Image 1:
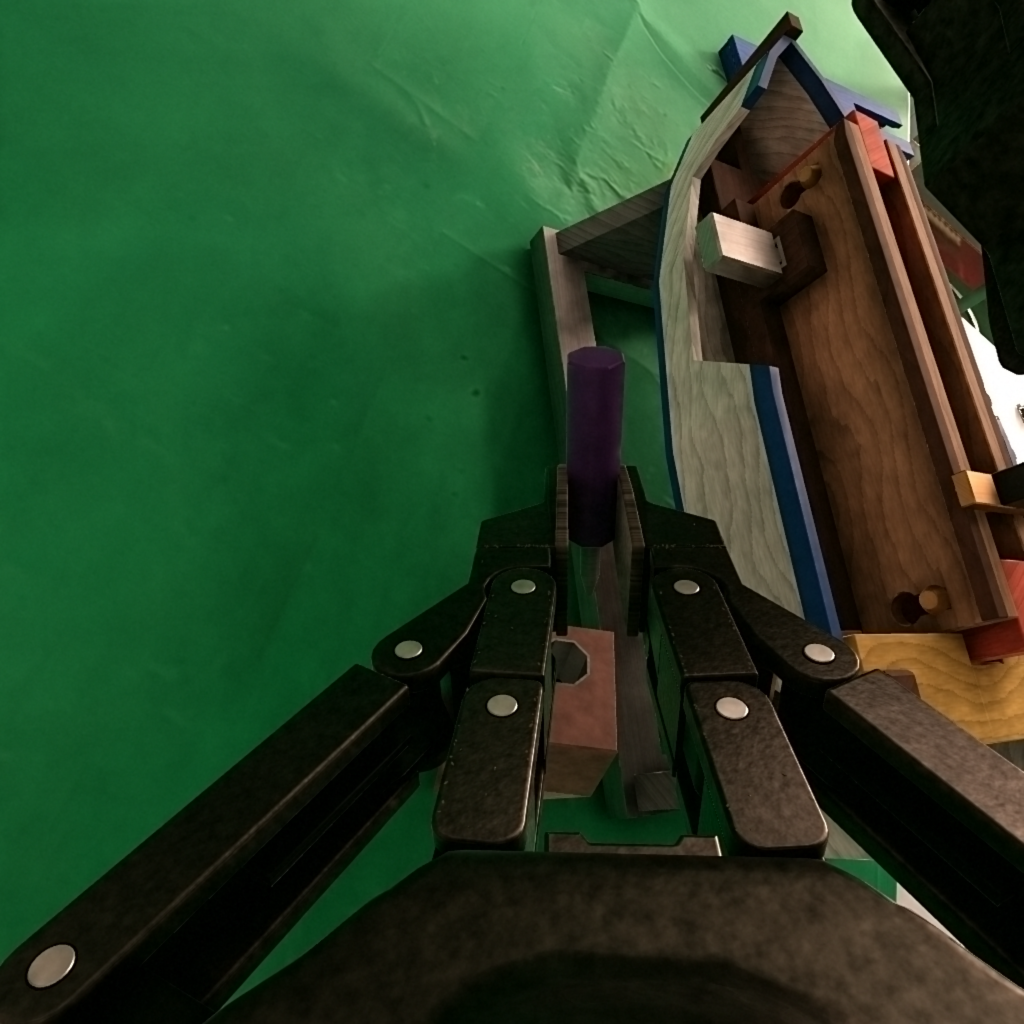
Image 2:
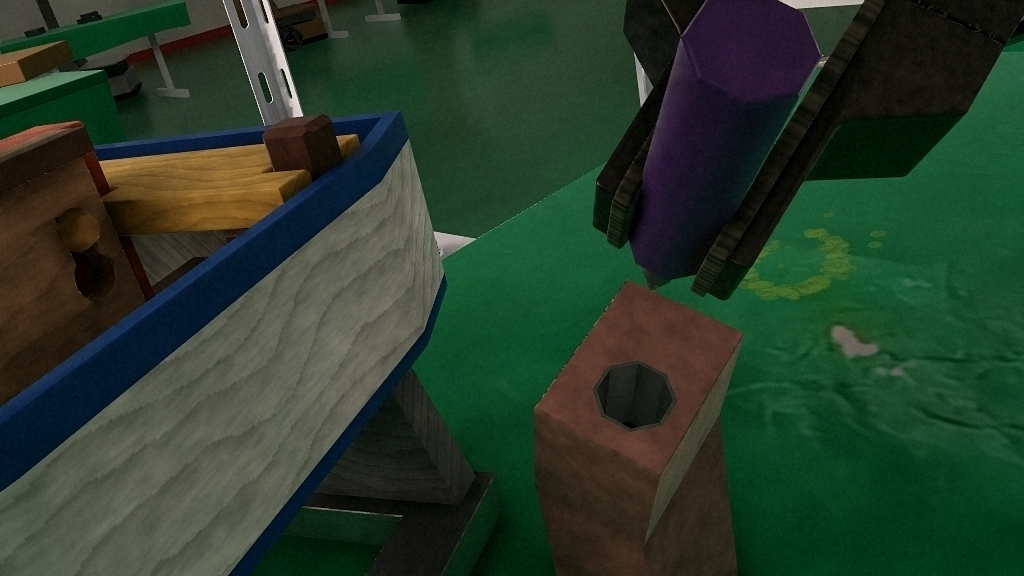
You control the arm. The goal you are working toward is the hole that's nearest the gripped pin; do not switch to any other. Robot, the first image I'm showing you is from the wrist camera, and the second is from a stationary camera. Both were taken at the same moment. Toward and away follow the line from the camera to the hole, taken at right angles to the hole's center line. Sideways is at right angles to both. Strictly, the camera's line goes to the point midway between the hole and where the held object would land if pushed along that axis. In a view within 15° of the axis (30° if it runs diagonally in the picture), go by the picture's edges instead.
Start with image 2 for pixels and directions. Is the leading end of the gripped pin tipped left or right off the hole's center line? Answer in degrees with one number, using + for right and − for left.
-5
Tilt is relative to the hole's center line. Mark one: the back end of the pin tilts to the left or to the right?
right
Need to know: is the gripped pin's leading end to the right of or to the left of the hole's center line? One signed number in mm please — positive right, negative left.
0.1
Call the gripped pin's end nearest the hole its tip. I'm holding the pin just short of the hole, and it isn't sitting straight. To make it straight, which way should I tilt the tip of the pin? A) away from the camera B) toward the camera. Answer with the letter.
B
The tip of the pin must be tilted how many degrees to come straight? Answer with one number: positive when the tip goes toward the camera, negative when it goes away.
+18°
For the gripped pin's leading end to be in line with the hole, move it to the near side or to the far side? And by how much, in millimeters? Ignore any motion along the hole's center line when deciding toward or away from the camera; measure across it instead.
0.4 mm to the far side
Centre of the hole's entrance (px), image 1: [564, 661]
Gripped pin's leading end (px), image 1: [589, 593]
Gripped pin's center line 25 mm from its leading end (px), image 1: [591, 504]
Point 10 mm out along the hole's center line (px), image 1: [571, 642]
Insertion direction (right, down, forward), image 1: [-0.14, 0.64, 0.75]
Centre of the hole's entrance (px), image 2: [634, 395]
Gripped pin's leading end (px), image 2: [652, 285]
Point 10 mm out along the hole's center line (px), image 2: [639, 363]
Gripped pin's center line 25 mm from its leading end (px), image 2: [681, 214]
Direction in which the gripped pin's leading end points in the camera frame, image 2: [0.01, 0.34, 0.94]
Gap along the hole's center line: 31.5 mm
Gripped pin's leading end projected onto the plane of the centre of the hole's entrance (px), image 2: [634, 397]
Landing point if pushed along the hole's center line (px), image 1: [563, 660]
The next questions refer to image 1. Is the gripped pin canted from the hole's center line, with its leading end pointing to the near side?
Yes
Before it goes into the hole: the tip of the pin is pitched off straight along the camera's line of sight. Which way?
Toward the lens
